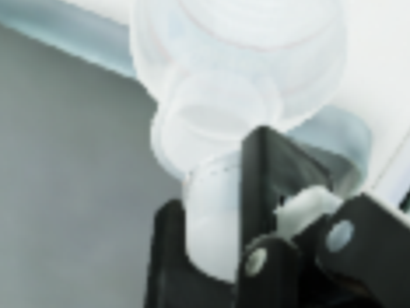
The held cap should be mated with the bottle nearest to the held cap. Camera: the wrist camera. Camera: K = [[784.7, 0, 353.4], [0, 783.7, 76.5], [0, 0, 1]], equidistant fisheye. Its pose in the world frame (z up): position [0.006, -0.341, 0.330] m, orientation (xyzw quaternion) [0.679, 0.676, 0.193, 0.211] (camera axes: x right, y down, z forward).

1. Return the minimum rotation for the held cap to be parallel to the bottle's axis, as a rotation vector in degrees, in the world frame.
[10, -4, 0]
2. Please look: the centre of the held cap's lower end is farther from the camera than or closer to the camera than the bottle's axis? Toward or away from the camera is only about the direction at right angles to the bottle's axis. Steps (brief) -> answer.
Leading end at (242, 193), bottle at (209, 144)
Gap along the axis ≈ 3.8 mm
Pushed straight on, it lands at (244, 182)
Its miss has a component of 28.2 px farther from the camera
Scale that way ≈ 3.35 px/mm
Offset = 28.2 / 3.35 = 8.4 mm
Final answer: farther
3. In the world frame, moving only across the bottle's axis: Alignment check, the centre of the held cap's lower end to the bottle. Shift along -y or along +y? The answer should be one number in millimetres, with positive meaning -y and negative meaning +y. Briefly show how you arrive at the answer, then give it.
Move right ≈ -9.7 mm, along [0.28, 0.96, 0.00]
Move farther from the camera ≈ -8.4 mm, along [0.96, -0.28, 0.00]
y: -9.7 × 0.96 + -8.4 × -0.28 = -7.0 mm
Final answer: 7.0
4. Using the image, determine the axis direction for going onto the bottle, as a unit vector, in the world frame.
[0.00, 0.00, -1.00]
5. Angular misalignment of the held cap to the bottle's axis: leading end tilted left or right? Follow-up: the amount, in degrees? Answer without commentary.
10° left
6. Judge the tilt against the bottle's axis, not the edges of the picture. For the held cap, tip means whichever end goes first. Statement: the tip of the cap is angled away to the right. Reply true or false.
false
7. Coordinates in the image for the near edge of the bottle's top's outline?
(217, 105)
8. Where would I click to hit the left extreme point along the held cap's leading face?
(182, 186)
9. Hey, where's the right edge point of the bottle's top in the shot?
(257, 156)
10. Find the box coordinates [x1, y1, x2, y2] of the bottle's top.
[160, 103, 258, 182]
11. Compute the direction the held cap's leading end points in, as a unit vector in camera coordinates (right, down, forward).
[-0.15, -0.60, 0.79]
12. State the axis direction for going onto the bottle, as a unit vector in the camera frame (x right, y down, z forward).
[0.02, -0.55, 0.84]
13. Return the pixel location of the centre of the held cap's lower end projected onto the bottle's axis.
(206, 155)
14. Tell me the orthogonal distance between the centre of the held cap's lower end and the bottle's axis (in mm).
12.9
